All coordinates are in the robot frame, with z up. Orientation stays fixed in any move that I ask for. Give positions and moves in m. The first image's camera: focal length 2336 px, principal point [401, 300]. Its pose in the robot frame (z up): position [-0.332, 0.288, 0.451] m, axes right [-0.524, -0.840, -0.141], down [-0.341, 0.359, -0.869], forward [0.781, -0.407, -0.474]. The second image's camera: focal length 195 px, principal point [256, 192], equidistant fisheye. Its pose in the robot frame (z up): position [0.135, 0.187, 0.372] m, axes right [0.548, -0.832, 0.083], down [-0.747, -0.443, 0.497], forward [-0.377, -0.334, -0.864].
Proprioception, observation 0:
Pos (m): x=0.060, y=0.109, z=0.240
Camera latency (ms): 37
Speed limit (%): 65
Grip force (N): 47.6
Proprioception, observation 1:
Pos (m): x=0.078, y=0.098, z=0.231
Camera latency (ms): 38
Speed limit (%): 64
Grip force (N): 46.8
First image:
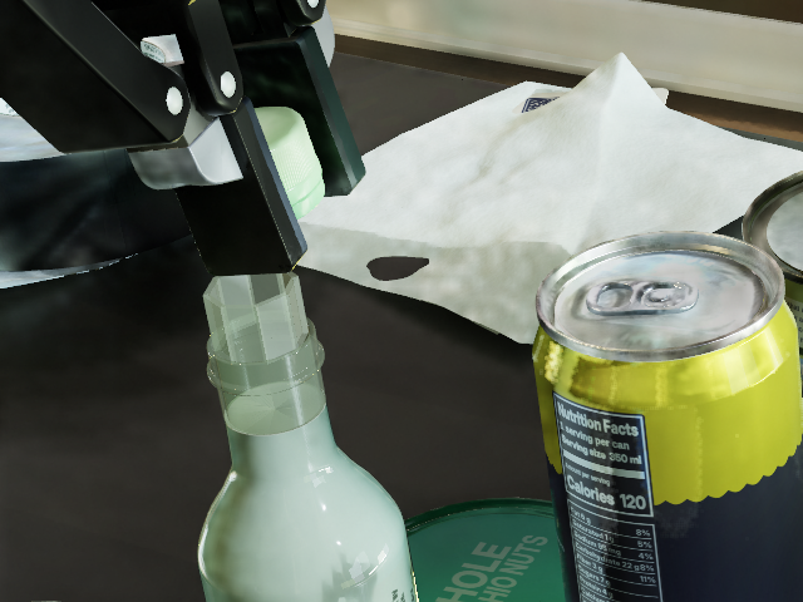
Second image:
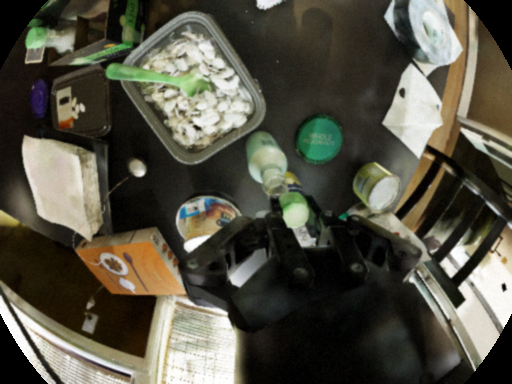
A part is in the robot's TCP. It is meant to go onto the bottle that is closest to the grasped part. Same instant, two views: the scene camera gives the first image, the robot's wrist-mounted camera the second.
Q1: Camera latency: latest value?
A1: 38 ms

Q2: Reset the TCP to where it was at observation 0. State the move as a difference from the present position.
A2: x=-0.018, y=0.011, z=0.009

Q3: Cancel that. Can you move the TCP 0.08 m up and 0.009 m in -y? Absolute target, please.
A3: x=0.078, y=0.089, z=0.311
